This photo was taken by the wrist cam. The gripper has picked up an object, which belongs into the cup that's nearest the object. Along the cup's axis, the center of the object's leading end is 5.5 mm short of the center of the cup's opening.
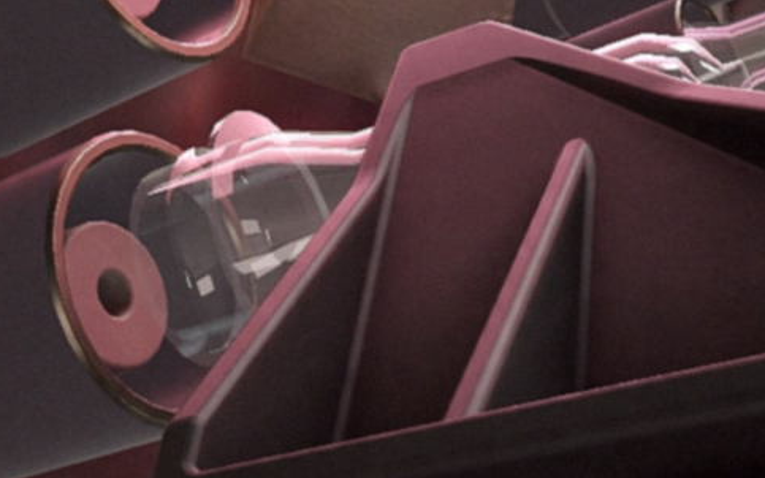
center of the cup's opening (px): [166, 275]
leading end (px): [188, 267]
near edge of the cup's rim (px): [76, 307]
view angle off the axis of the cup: 50°
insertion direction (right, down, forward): [-0.78, 0.32, 0.54]
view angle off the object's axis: 61°
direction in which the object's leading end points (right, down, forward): [-0.87, 0.33, 0.38]
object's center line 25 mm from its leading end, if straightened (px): [349, 208]
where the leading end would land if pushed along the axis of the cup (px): [156, 279]
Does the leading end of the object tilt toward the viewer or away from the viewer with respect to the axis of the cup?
toward
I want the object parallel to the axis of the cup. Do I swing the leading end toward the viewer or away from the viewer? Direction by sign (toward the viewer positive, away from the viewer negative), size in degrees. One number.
-10
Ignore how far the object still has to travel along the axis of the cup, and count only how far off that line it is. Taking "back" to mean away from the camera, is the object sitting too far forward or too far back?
too far forward
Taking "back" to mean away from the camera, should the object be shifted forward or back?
back
